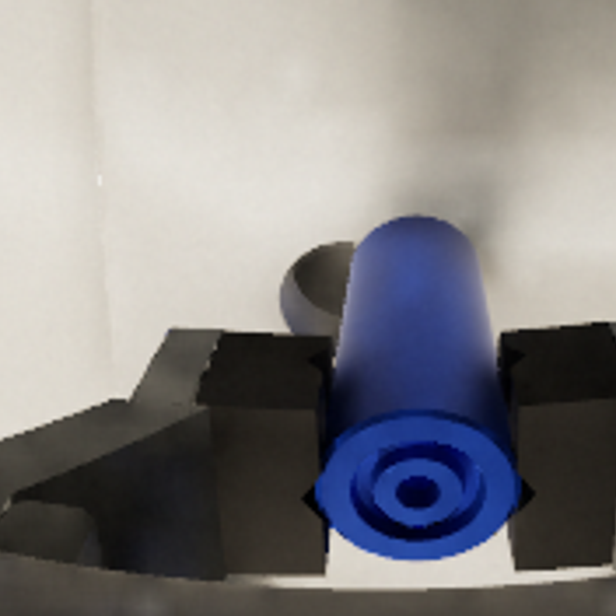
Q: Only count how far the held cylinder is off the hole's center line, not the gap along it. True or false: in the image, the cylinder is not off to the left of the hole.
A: True
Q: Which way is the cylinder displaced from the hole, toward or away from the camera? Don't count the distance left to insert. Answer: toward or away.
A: toward
